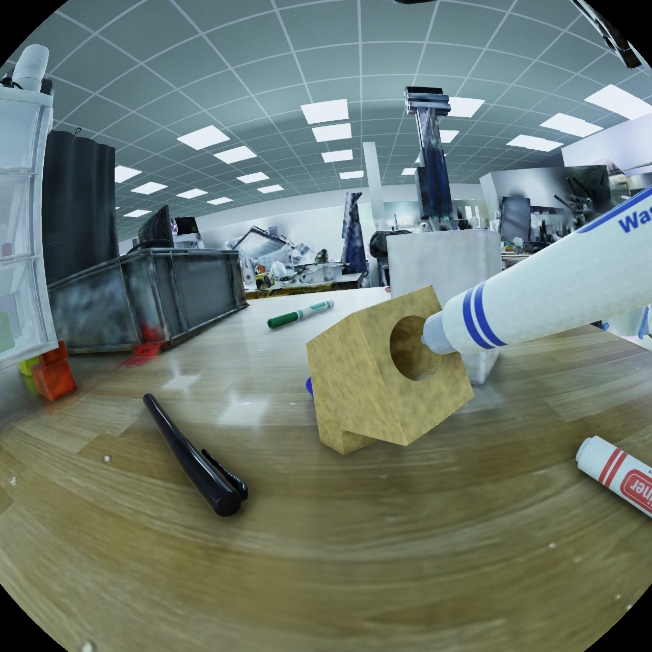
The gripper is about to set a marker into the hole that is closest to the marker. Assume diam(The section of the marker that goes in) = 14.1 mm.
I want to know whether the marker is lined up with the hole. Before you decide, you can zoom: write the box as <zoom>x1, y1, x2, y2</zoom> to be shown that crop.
<zoom>300, 170, 600, 470</zoom>
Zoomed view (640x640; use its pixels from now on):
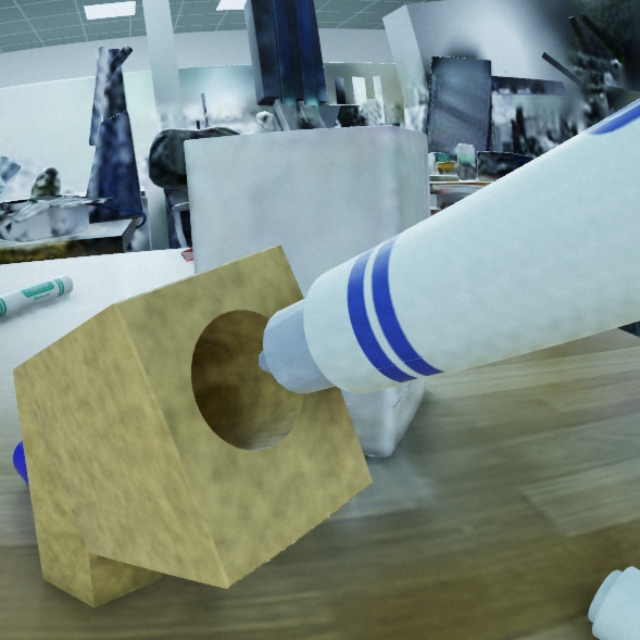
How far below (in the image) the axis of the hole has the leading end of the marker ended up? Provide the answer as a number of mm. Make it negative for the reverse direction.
-1.7
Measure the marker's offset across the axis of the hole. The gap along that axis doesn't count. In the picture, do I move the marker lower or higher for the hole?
Move it lower in the picture.
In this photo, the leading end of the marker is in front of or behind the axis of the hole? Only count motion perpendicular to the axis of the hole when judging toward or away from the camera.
behind
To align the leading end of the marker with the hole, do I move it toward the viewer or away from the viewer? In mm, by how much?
1.1 mm toward
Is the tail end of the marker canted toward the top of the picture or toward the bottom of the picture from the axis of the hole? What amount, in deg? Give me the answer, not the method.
1° up
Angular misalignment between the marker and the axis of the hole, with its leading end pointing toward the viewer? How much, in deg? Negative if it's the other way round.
-3
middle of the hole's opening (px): (251, 379)
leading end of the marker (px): (263, 362)
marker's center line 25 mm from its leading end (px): (396, 313)
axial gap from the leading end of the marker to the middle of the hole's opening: 2.1 mm
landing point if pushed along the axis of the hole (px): (254, 365)
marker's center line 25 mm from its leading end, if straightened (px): (406, 316)
